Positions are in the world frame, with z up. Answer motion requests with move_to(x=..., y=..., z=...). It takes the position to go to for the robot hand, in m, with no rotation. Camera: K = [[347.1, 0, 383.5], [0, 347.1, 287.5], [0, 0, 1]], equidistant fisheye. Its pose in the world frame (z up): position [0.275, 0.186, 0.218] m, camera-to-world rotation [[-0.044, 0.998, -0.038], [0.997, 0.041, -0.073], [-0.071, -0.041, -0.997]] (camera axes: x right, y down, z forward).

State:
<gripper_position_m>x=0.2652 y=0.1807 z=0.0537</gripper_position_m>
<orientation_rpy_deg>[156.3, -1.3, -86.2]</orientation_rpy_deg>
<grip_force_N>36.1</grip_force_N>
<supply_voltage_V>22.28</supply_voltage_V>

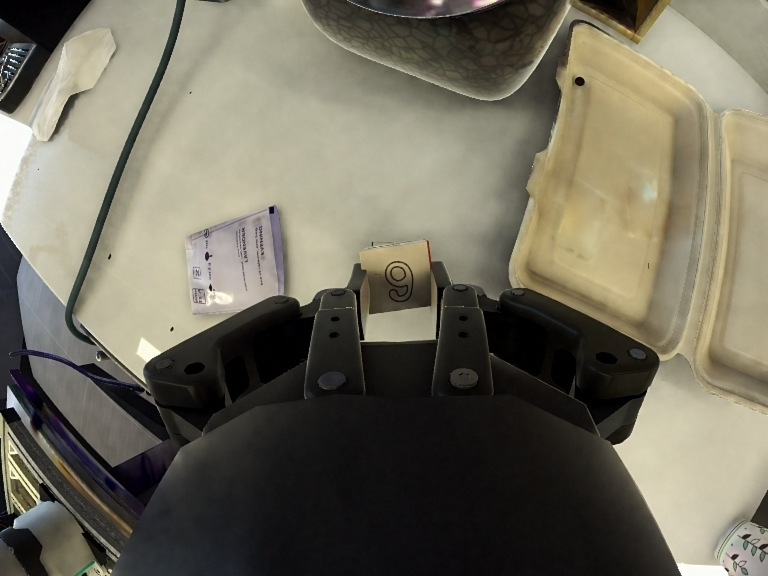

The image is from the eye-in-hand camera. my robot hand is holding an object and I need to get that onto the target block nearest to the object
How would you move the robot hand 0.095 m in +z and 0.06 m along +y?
move_to(x=0.2652, y=0.2407, z=0.1487)
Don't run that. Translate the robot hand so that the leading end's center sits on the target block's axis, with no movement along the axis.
move_to(x=0.2634, y=0.1805, z=0.0537)
